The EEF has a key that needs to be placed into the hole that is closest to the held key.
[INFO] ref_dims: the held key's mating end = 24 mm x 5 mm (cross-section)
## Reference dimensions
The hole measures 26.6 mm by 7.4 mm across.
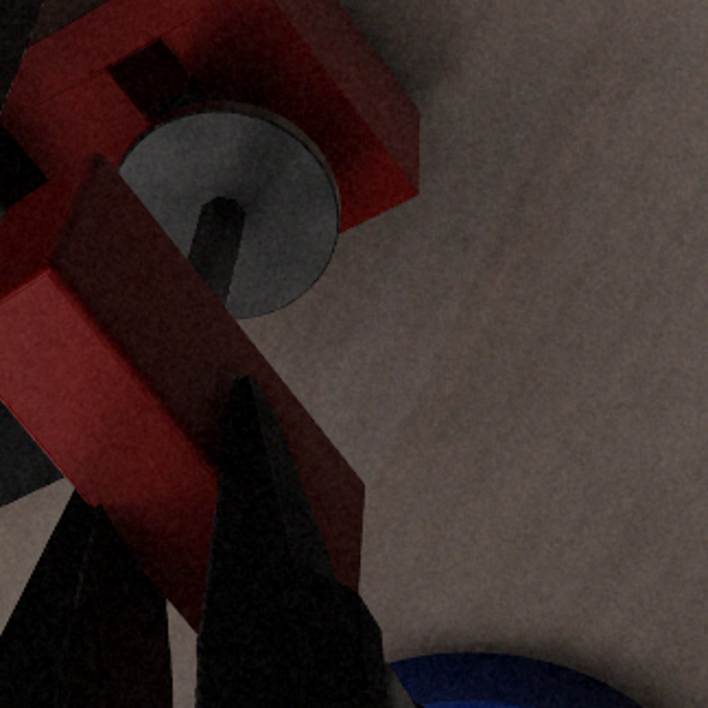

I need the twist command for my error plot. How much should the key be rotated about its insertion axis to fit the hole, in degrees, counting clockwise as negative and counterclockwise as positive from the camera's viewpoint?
-2.5°

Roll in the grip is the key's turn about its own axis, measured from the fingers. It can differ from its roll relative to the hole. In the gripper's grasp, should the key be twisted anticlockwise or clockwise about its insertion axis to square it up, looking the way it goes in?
Clockwise

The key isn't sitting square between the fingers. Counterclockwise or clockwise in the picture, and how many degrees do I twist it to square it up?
Clockwise, 12.8°

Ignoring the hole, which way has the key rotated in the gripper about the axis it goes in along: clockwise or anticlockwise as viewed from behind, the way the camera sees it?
anticlockwise

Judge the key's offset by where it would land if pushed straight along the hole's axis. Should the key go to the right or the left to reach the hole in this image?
The left

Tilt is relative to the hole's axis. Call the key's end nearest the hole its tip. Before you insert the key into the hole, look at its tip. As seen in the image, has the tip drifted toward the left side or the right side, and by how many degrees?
The right side, 2.1 degrees

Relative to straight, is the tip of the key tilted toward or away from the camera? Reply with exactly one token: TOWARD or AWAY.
AWAY

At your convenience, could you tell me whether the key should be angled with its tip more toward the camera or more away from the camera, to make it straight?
Toward

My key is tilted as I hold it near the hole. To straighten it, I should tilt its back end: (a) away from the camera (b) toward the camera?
a
